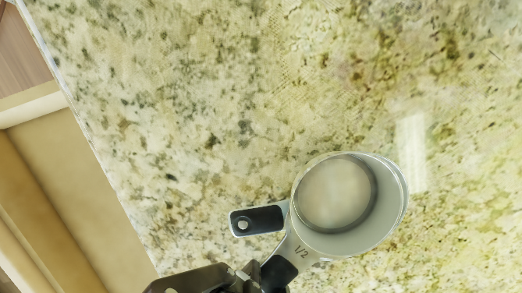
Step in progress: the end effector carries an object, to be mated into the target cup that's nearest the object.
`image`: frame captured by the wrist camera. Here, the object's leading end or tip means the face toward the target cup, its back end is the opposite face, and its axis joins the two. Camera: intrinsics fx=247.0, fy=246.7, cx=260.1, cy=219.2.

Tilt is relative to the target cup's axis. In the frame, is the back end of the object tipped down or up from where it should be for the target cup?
up
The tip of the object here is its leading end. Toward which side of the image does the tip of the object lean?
Right
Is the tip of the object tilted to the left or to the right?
The tip is tilted to the right.
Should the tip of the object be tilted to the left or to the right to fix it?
The tip should be tilted to the left.
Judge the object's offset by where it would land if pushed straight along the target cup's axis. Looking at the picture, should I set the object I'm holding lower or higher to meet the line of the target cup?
lower
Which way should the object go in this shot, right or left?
It should go right.
